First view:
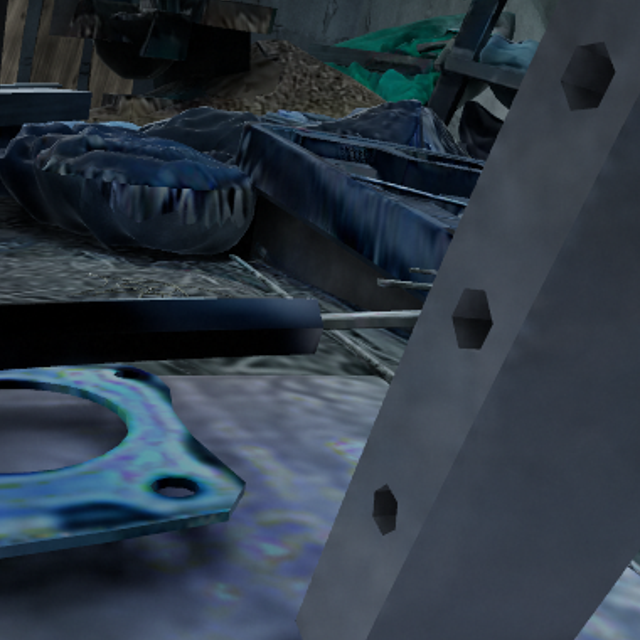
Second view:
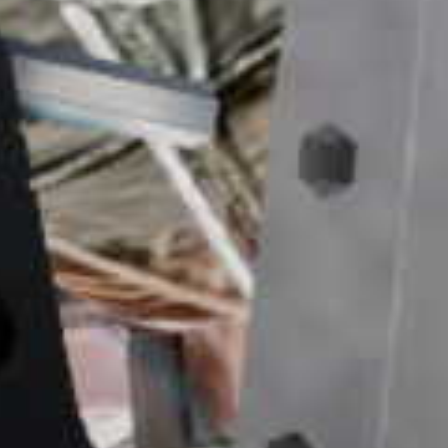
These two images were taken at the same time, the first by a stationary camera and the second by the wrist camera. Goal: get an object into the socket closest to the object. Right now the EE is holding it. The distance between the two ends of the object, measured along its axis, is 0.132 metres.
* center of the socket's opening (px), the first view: (471, 320)
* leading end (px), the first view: (308, 325)
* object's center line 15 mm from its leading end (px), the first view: (156, 328)
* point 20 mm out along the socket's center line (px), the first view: (293, 307)
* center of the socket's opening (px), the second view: (326, 160)
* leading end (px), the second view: (196, 114)
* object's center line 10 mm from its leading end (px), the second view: (110, 96)
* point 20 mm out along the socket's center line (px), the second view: (179, 132)
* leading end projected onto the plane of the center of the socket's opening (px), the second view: (327, 141)
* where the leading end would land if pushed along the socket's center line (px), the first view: (465, 334)
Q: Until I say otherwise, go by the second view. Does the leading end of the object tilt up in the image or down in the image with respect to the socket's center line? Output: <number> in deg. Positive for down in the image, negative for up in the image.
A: 1
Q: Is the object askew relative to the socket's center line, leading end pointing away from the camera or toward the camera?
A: toward
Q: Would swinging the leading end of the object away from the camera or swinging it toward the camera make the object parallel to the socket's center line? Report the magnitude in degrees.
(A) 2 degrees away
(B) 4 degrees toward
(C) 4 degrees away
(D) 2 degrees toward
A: C
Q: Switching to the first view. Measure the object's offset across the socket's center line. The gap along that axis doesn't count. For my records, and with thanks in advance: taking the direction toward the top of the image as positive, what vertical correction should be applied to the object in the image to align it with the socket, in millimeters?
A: +1.6 mm
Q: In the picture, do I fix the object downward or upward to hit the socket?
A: Fix it upward in the picture.
